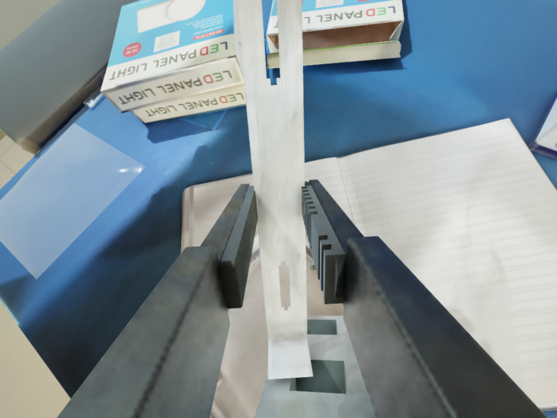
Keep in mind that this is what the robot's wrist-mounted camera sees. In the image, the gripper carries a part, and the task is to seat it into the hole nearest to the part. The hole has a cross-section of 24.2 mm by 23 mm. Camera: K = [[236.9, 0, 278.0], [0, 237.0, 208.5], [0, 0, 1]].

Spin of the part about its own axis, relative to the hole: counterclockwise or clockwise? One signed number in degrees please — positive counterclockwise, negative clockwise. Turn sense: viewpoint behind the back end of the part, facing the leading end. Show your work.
Across its leading end, its midline runs from (268, 359) to (309, 356)
Matched to the hole, that would run from (268, 356) to (310, 360)
So it's rolled about 9° counterclockwise
Answer: 9

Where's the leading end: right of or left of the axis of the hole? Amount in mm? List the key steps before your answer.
Leading end at (289, 358), hole at (318, 374)
Gap along the axis ≈ 7.5 mm
Pushed straight in, it lands at (289, 375)
Its miss has a component of 29.1 px left
Scale that way ≈ 2.22 px/mm
Offset = 29.1 / 2.22 = 13.1 mm
Answer: Left, 13.1 mm

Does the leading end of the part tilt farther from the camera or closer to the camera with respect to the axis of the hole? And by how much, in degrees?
Farther, 24°

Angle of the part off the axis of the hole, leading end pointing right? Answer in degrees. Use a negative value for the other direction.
-1
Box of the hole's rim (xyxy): [289, 359, 350, 394]
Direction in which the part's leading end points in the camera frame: [0.05, 0.94, 0.35]
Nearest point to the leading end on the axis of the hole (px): (317, 357)
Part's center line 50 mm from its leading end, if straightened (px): (283, 247)
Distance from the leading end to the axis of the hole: 13.1 mm
